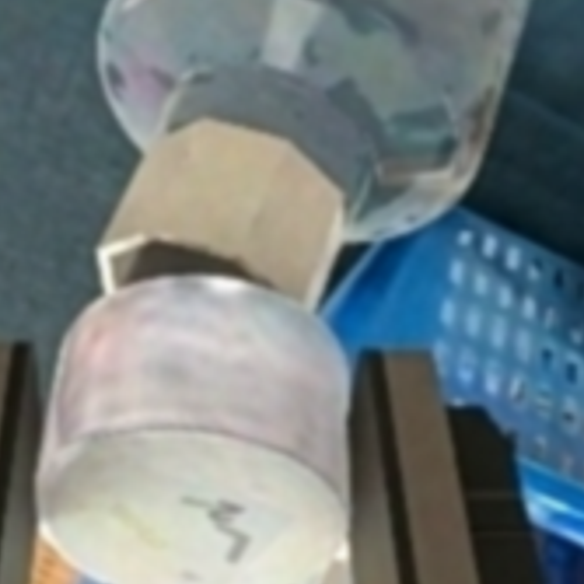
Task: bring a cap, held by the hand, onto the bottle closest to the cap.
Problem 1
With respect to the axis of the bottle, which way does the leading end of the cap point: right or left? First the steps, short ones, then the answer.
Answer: Leading end at (205, 368)
20 mm back along its center line: (190, 516)
If it were straight, that would be at (141, 522)
The difference has a component of 41.9 px right
At about 9.5 px/mm, that's 41.9 / 9.5 = 4.4 mm
Its back end leans asin(4.4 / 20) = 13° that way, so its leading end points left
=> Left
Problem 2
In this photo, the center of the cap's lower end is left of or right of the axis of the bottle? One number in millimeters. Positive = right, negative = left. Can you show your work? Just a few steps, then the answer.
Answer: Leading end at (205, 368), bottle at (197, 303)
Gap along the axis ≈ 9.8 mm
Pushed straight on, it lands at (233, 300)
Its miss has a component of 32.3 px right
Scale that way ≈ 8.32 px/mm
Offset = 32.3 / 8.32 = 3.9 mm
=> 3.9
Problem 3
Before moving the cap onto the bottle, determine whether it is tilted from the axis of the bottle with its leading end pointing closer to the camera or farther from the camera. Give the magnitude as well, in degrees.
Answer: Farther, 13 degrees
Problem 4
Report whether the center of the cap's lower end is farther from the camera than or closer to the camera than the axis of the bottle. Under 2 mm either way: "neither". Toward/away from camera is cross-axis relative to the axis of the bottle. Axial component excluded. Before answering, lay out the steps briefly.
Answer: Leading end at (205, 368), bottle at (197, 303)
Gap along the axis ≈ 9.8 mm
Pushed straight on, it lands at (233, 300)
Its miss has a component of 16.9 px closer to the camera
Scale that way ≈ 4.22 px/mm
Offset = 16.9 / 4.22 = 4.0 mm
=> Closer
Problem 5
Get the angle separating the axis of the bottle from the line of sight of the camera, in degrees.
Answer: 60 degrees
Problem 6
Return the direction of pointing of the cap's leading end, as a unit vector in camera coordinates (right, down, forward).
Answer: [0.05, -0.73, 0.68]
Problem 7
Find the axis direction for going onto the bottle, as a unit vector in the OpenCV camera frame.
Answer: [0.32, -0.79, 0.52]
